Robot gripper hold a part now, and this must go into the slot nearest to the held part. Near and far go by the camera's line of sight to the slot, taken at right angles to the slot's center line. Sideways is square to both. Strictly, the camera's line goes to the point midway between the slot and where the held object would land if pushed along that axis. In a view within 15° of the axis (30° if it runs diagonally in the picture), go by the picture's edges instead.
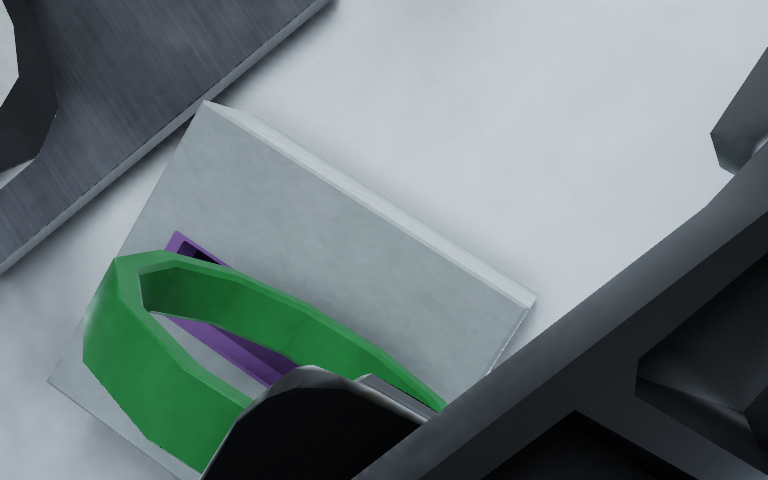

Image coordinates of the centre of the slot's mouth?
(266, 339)
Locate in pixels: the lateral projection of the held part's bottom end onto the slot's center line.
(255, 343)
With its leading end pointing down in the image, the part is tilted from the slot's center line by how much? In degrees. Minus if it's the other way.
-4
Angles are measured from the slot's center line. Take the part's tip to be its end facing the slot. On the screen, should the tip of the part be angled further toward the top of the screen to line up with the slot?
No
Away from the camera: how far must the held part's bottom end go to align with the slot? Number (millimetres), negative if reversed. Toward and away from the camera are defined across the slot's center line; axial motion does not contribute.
+16.3
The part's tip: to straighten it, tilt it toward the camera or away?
Toward, by 4°.
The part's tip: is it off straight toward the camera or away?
Away, by 4°.
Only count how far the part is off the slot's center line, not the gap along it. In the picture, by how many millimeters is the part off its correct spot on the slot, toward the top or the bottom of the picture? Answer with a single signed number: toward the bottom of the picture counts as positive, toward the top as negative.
+7.6 mm
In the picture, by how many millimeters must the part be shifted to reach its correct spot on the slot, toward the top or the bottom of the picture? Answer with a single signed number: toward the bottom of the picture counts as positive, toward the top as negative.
-7.6 mm
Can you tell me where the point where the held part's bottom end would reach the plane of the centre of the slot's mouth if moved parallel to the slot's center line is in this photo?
(340, 344)
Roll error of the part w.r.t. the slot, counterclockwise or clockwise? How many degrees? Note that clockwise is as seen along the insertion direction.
counterclockwise, 1°
